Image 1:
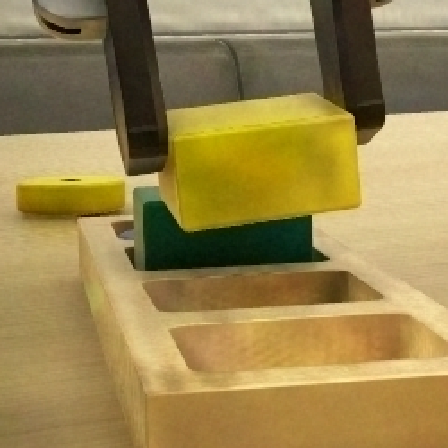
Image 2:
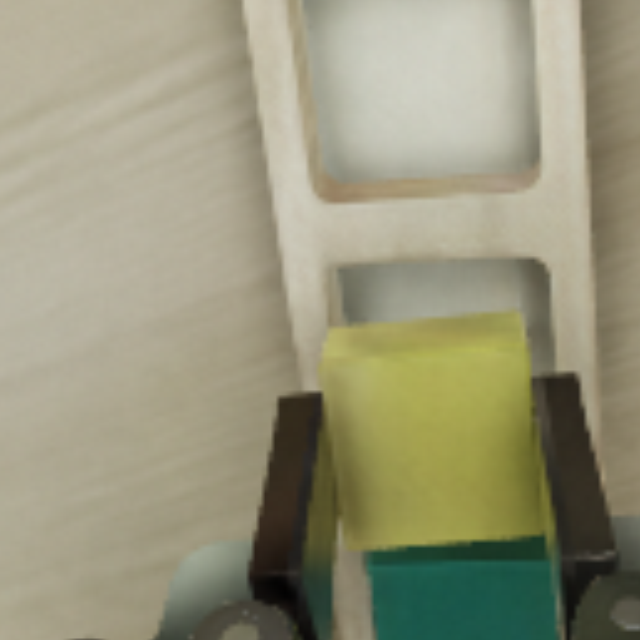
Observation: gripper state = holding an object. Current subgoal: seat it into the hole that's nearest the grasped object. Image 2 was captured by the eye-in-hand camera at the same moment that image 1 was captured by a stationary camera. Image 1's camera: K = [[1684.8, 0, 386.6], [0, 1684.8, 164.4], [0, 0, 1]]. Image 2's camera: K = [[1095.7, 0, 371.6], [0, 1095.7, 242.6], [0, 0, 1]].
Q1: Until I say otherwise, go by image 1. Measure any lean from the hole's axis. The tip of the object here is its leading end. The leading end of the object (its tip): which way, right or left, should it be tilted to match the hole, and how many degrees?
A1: Left, 4°
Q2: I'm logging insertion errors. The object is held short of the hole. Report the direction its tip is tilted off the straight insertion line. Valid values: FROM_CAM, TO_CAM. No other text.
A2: FROM_CAM
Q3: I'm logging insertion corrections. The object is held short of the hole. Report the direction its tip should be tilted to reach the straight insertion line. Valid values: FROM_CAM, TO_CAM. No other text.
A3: TO_CAM
